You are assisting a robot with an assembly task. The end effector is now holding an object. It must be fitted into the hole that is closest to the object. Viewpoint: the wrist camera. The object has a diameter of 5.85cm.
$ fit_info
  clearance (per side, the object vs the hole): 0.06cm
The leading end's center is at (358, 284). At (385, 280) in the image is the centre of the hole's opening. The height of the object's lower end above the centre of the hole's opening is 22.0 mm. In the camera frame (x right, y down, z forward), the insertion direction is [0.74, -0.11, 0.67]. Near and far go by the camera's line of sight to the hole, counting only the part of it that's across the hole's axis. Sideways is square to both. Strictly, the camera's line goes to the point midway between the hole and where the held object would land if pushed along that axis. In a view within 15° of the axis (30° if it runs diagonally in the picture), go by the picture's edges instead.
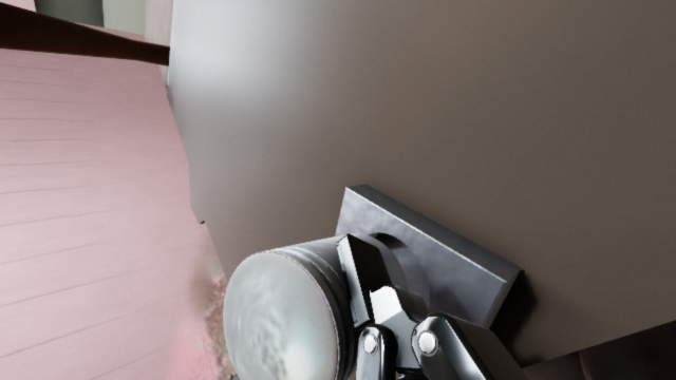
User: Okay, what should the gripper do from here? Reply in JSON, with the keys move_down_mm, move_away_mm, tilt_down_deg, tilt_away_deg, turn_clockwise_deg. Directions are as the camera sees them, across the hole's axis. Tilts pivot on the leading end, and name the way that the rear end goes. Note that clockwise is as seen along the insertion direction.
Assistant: {"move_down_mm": 4.7, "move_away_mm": 0.4, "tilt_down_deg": -2, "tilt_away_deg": 18, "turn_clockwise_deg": 0}

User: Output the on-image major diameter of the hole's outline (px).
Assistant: 103 px

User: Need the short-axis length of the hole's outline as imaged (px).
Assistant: 69 px

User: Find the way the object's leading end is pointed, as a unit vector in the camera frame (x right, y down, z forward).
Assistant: [0.54, 0.03, 0.84]

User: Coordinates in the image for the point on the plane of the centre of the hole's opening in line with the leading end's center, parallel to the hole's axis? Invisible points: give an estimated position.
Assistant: (382, 272)

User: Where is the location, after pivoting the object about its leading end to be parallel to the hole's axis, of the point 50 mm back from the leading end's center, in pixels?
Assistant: (282, 321)

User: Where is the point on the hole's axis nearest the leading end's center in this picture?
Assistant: (361, 292)
